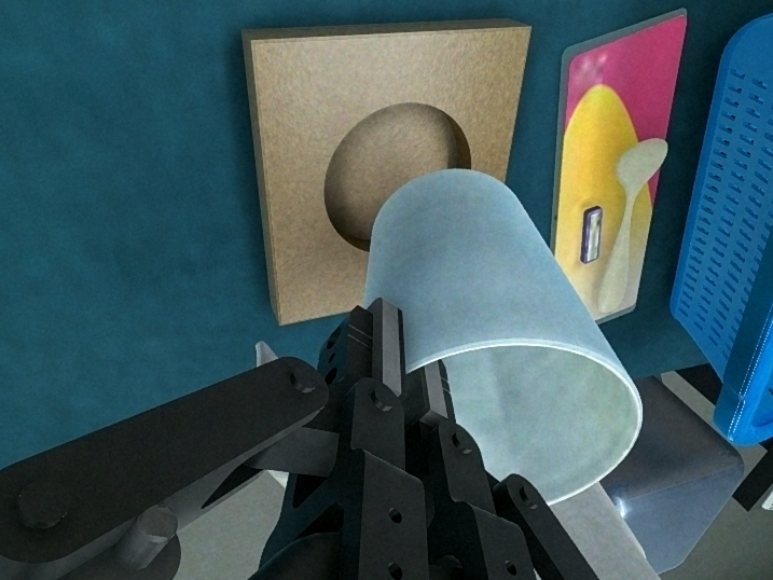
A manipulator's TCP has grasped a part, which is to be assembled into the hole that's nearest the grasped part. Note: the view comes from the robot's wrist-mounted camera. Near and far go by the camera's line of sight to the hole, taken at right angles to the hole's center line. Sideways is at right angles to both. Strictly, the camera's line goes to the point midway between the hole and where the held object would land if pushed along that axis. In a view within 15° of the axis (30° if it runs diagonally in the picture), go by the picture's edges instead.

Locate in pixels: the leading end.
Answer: (447, 236)
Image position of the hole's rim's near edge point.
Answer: (349, 131)
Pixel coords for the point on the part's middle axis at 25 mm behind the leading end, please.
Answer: (455, 273)
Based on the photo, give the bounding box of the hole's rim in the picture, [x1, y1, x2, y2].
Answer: [323, 102, 471, 253]
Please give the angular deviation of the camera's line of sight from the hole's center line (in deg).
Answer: 33
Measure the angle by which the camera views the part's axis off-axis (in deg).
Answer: 34
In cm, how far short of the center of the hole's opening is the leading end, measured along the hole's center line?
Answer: 3.43 cm
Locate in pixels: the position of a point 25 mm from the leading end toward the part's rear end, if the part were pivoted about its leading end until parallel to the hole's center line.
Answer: (477, 267)
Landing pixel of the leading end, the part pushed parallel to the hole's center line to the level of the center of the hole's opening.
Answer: (414, 201)
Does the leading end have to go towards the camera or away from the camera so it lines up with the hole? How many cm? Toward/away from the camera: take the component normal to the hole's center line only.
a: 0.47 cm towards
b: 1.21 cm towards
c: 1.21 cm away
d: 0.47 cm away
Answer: b
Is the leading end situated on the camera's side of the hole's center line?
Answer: no
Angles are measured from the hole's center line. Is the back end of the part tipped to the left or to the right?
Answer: left
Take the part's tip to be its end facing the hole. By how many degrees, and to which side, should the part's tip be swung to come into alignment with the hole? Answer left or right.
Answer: 17 degrees, left
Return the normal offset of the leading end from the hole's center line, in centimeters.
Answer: 1.21
